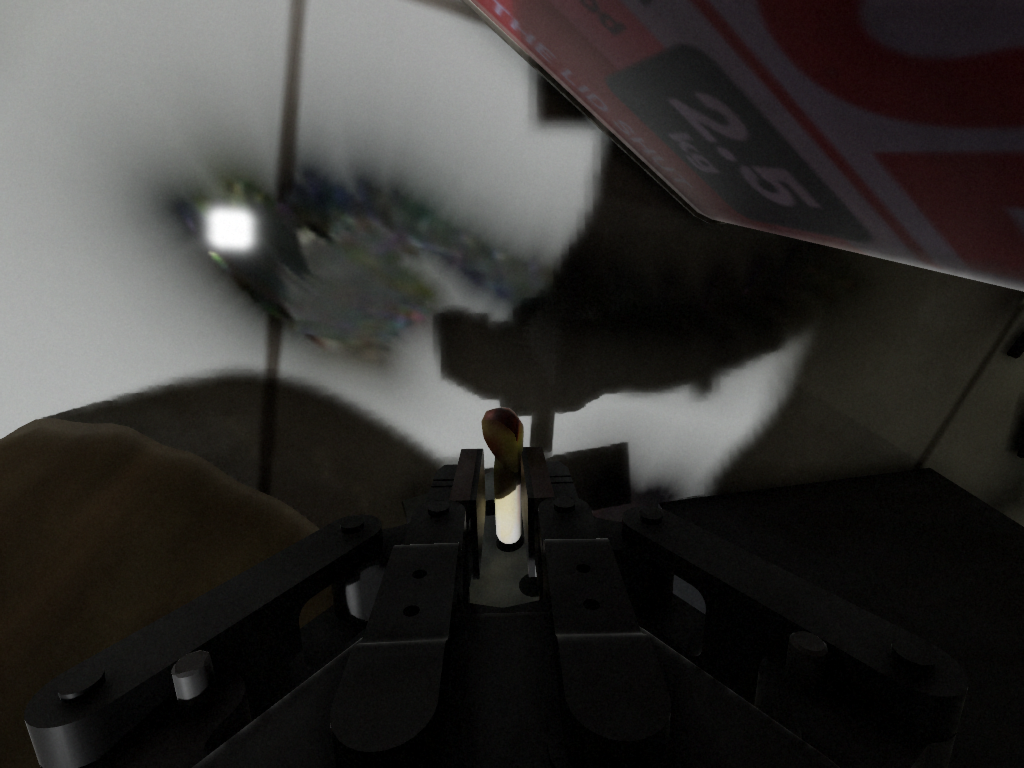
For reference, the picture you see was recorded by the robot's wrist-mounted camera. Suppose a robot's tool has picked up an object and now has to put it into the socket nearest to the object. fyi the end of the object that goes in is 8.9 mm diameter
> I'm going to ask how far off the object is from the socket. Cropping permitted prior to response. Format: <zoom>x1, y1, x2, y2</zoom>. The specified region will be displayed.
<zoom>460, 460, 580, 580</zoom>
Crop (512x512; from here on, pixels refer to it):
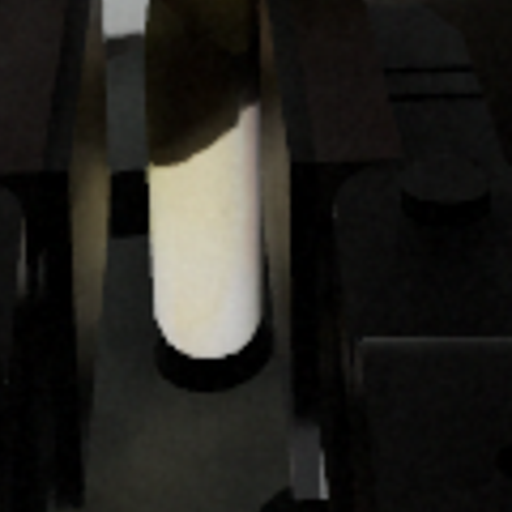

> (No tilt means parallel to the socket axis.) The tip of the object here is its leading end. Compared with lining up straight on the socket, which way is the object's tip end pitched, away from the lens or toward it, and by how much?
Away from the lens, 12°

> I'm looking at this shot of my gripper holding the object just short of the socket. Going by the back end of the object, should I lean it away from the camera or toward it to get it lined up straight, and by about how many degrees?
Away from the camera, 12°

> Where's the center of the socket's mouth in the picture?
(213, 348)

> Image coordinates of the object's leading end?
(209, 321)

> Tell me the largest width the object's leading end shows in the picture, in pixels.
106 px

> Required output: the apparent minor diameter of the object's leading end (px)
86 px

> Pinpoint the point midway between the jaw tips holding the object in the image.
(182, 112)

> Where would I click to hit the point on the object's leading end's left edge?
(156, 328)

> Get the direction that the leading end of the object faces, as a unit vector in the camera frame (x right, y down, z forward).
[0.02, 0.82, 0.58]

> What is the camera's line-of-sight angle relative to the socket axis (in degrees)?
49 degrees

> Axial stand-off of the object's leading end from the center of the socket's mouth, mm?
2 mm

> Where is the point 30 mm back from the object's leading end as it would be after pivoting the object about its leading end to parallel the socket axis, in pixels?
(158, 16)

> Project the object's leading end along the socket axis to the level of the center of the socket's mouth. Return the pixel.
(213, 343)
